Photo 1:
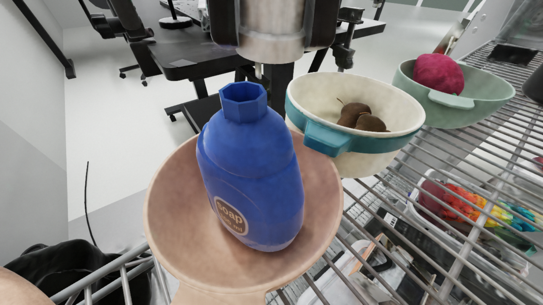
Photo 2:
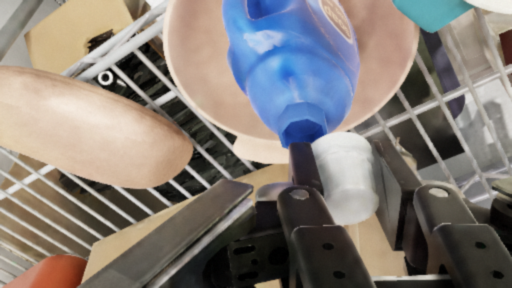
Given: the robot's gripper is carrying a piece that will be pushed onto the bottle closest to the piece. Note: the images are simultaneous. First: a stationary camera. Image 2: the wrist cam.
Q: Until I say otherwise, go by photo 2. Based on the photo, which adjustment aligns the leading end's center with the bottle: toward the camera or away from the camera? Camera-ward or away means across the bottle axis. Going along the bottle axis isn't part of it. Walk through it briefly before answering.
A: Photo 2: leading end at (337, 156), bottle at (303, 135)
Photo 1: leading end at (269, 50), bottle at (242, 91)
Let g be the gap along the axis, d the offset away from photo 2's camera, and s the offset to the right in photo 2
s ≈ 11.3 mm
In photo 2 it looks 8.4 mm out along the axis: 0.67 g + 0.74 d - 0.03 s = 8.4
In photo 1 it looks 13.1 mm out along the axis: 0.89 g - 0.46 d + 0.03 s = 13.1
Solving: g = 13.9 mm, d = -0.8 mm
=> away

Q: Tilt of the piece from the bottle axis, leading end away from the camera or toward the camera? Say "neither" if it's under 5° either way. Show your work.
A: If it were straight, the piece would be seen about 45° from end-on
It's seen about 47° from end-on
Its rear end leans 47 - 45 = 2° away from the camera, so its leading end points toward the camera
=> neither
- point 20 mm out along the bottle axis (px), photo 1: (236, 33)
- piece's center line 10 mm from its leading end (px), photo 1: (271, 17)
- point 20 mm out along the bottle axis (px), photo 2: (306, 173)
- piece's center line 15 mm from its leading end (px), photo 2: (344, 188)
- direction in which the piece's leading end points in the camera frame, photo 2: [-0.05, -0.70, 0.72]
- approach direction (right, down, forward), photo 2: [0.02, -0.69, 0.73]
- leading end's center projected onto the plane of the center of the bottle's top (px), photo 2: (333, 130)
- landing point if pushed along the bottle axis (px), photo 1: (269, 87)
